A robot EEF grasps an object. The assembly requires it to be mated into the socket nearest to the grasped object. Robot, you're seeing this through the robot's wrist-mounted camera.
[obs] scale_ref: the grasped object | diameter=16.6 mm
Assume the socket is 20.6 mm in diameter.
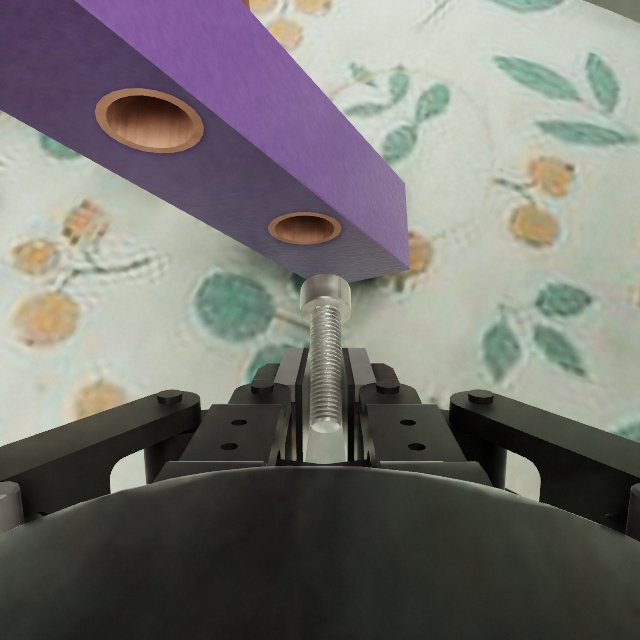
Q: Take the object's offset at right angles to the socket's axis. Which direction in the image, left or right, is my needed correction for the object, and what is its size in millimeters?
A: Left, 6.9 mm
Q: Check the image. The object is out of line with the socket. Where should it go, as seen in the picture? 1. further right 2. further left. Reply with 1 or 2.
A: 2
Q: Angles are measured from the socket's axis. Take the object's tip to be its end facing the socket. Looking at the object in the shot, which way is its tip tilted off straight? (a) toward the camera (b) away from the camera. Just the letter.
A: b
